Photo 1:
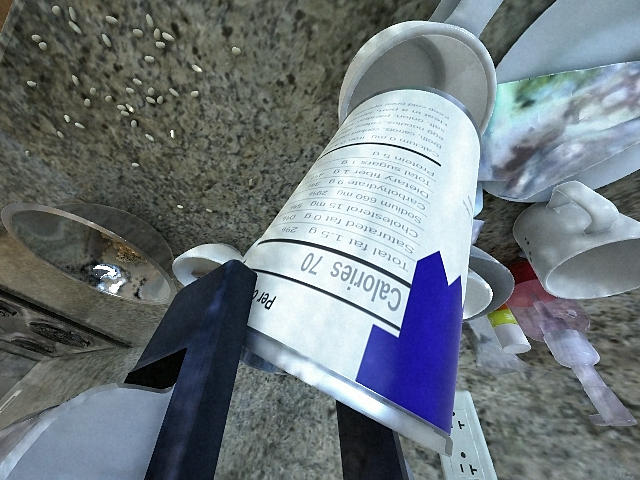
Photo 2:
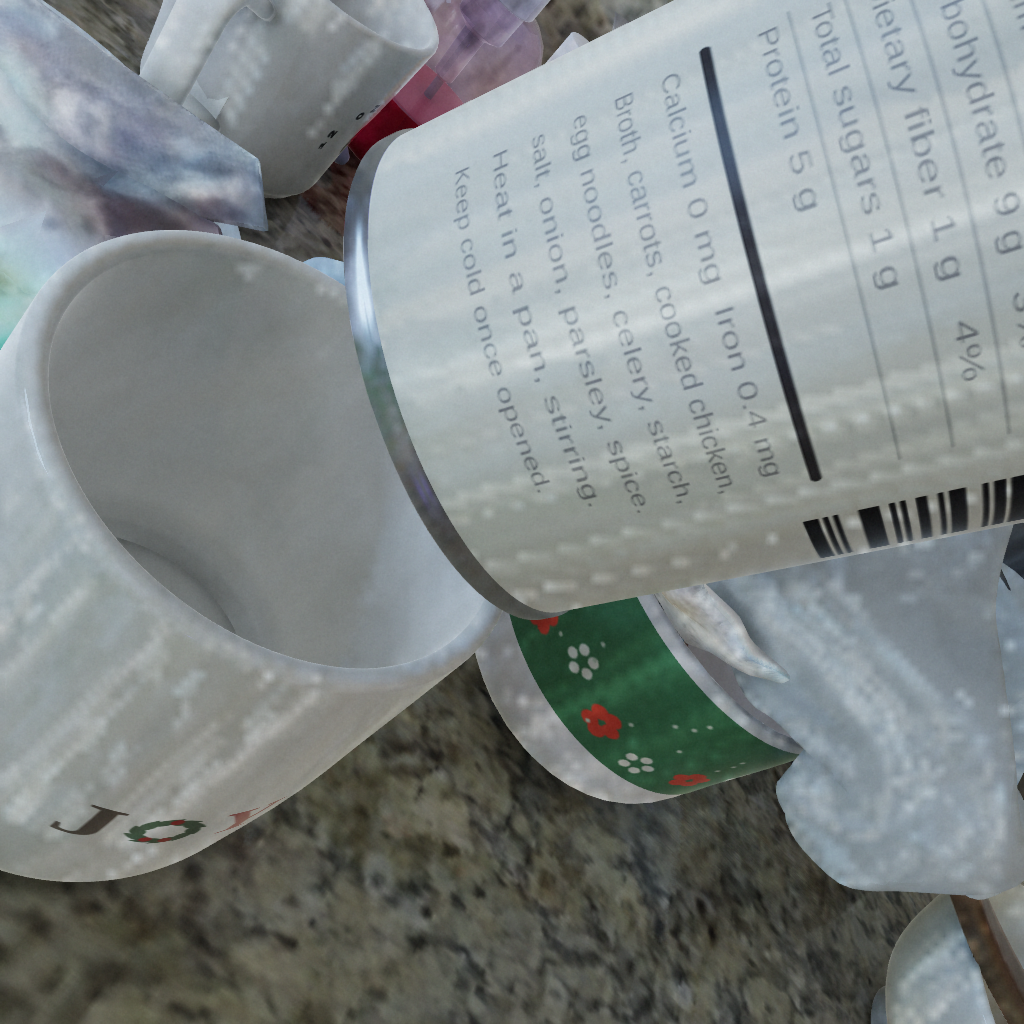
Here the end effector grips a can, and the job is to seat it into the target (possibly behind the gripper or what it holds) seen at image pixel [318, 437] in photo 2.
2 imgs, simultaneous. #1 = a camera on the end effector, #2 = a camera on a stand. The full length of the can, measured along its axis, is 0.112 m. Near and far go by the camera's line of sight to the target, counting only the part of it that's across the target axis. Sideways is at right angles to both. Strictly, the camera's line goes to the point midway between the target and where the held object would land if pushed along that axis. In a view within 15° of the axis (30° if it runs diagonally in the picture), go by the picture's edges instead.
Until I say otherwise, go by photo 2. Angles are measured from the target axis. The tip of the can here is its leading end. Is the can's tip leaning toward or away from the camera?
It's leaning toward the camera.
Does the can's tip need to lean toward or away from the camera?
It needs to lean away from the camera.
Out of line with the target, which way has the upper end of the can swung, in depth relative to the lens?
Away from the lens
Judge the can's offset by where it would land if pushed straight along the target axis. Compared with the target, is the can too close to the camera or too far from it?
Too far
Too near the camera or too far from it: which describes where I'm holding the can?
Too far from it.
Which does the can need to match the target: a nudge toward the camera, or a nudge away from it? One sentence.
It needs a nudge toward the camera.
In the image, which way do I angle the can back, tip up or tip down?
Tip down
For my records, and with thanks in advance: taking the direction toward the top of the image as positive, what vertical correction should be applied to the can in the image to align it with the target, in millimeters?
+13 mm
